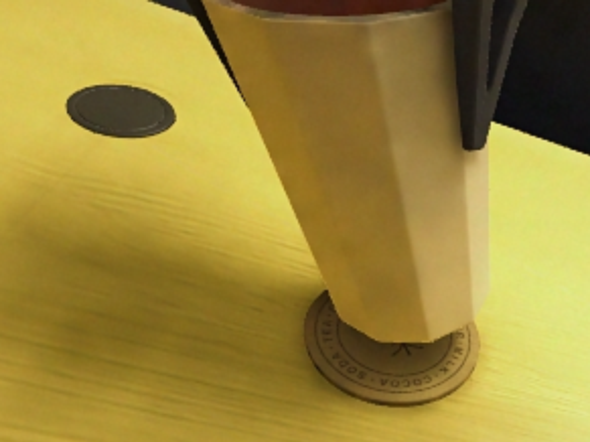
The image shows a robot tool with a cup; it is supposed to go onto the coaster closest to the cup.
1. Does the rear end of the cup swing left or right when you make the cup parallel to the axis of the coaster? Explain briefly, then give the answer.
Leading end at (413, 292)
50 mm back along its center line: (390, 184)
If it were straight, that would be at (413, 192)
The difference has a component of 22.8 px left
At about 2.51 px/mm, that's 22.8 / 2.51 = 9.1 mm
Its rear end leans asin(9.1 / 50) = 10° that way, so its leading end points right
So: right

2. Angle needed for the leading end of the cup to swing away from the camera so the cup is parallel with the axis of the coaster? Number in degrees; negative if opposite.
6

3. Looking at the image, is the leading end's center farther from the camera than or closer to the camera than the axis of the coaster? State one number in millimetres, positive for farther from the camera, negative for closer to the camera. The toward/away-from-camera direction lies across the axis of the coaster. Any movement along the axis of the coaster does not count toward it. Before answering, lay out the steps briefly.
Leading end at (413, 292), coaster at (396, 331)
Gap along the axis ≈ 23.6 mm
Pushed straight on, it lands at (413, 326)
Its miss has a component of 6.1 px farther from the camera
Scale that way ≈ 1.31 px/mm
Offset = 6.1 / 1.31 = 4.7 mm
So: 4.7
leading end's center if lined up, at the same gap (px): (394, 297)
